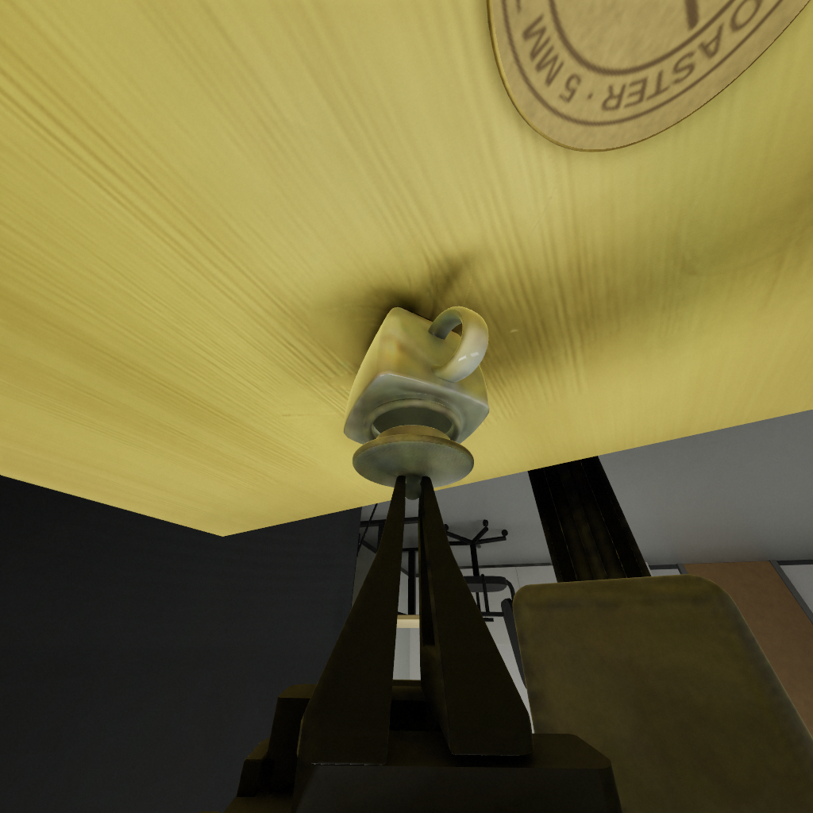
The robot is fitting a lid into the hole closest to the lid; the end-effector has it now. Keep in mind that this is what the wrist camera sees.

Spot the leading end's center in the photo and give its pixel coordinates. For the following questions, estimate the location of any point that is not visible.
(413, 443)
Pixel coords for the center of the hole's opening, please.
(412, 434)
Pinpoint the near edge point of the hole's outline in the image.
(412, 407)
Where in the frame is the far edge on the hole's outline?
(412, 455)
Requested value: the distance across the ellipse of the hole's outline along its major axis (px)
84 px
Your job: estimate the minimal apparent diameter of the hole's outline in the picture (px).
47 px
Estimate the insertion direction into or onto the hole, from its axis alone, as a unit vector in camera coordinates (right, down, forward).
[0.01, -0.78, 0.63]
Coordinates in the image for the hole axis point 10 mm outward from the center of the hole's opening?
(412, 451)
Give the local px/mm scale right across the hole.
2.0
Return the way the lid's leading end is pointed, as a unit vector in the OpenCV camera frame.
[0.02, -0.82, 0.57]
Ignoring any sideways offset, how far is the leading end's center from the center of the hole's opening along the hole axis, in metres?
0.005 m
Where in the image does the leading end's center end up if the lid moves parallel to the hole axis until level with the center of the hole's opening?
(413, 436)
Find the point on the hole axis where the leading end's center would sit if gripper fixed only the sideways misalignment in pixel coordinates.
(412, 442)
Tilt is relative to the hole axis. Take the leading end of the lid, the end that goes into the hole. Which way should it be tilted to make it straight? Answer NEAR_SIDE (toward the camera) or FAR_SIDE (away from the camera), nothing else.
FAR_SIDE
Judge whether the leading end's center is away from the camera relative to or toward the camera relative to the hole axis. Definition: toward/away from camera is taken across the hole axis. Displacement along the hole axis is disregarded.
Away
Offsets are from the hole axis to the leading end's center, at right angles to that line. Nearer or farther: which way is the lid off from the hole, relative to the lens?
Farther
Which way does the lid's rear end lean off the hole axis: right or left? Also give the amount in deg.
Left, 1°
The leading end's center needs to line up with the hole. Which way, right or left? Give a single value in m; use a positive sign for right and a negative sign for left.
0.000
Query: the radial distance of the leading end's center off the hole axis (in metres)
0.002 m
